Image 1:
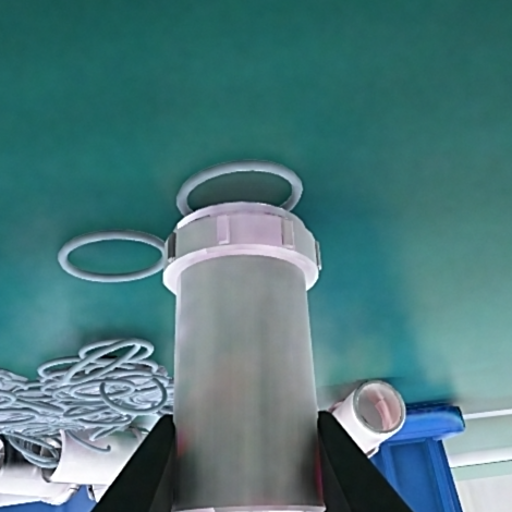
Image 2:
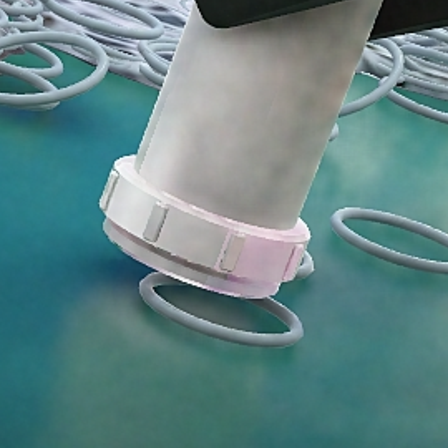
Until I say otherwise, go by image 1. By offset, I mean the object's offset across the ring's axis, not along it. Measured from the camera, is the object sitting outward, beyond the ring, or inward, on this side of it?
Outward
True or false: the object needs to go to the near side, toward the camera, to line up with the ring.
True
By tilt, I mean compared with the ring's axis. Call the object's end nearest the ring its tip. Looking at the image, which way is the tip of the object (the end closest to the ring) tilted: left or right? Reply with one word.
right
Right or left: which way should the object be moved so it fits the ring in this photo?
right
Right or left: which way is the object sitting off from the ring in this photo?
left
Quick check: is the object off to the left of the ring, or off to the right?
It's off to the left.
